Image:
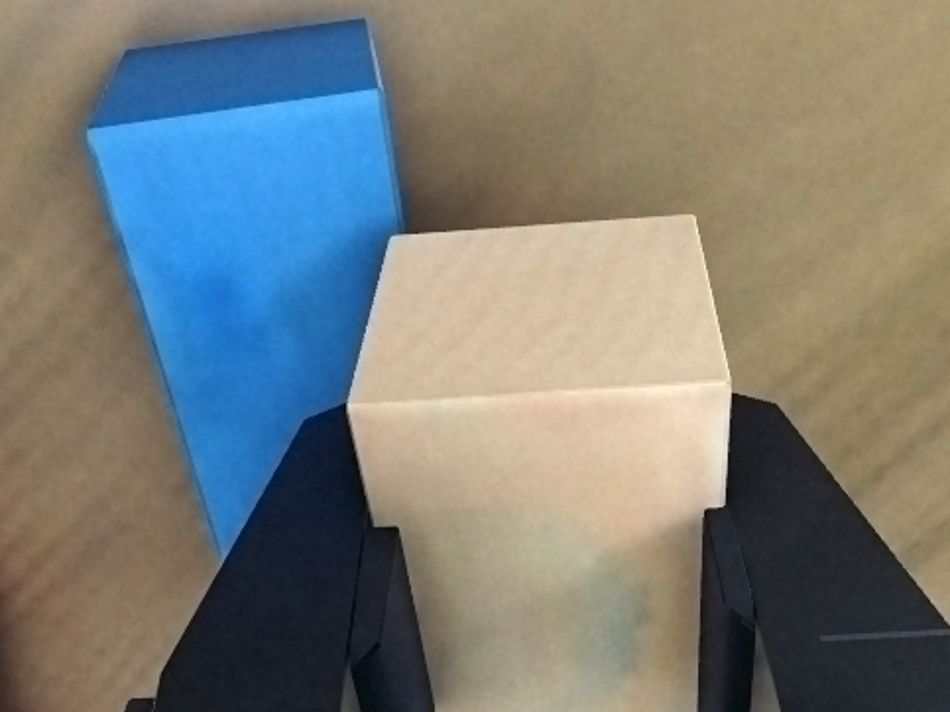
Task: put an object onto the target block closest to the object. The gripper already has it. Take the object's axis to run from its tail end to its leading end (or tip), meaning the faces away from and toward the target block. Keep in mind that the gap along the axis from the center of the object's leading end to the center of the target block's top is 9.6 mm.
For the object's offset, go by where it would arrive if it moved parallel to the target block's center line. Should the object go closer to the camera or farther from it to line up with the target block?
Closer

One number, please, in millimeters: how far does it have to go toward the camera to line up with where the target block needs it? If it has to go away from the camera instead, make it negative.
+13.7 mm

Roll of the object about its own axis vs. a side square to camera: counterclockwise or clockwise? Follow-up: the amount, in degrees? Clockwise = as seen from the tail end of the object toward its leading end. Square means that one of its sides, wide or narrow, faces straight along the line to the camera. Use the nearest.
Counterclockwise, 2 degrees

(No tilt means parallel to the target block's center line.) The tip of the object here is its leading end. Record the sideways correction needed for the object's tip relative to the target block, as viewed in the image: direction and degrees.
Left, 11°

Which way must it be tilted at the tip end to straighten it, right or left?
left

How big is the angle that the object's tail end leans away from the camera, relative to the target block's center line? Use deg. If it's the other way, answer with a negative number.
3

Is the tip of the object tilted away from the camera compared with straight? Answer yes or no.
no
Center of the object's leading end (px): (559, 461)
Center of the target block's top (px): (294, 363)
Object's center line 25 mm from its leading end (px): (564, 628)
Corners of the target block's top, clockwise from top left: (79, 127), (386, 85), (453, 538), (222, 578)
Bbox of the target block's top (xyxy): [79, 85, 453, 578]
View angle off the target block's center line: 30 degrees
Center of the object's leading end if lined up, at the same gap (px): (294, 409)
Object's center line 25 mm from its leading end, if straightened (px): (612, 613)
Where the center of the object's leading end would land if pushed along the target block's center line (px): (543, 416)
